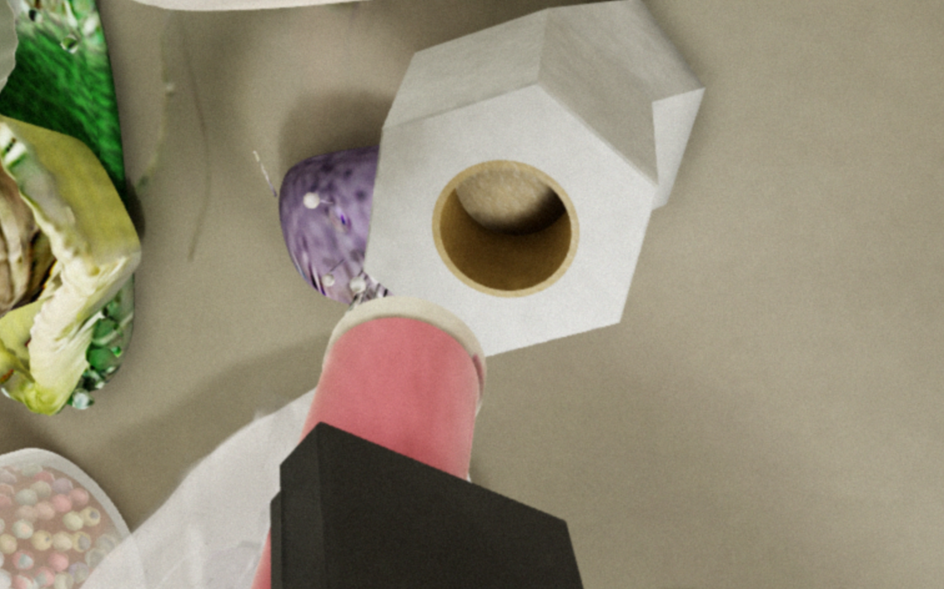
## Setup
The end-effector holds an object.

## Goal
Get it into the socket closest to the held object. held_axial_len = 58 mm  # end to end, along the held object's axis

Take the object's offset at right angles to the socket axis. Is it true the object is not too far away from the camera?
Yes
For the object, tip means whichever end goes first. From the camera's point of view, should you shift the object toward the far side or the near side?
The far side
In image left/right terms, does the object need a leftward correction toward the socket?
No
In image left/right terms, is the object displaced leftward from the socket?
Yes
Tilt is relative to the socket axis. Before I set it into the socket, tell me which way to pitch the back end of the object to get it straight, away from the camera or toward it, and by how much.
Toward the camera by 2°
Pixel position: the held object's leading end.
(407, 363)
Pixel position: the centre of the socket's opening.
(505, 231)
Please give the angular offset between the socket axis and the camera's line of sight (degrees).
27
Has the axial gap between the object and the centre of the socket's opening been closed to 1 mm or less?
no
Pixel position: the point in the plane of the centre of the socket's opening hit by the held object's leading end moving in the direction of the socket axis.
(453, 189)
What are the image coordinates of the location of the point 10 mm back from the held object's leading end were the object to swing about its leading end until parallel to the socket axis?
(395, 407)
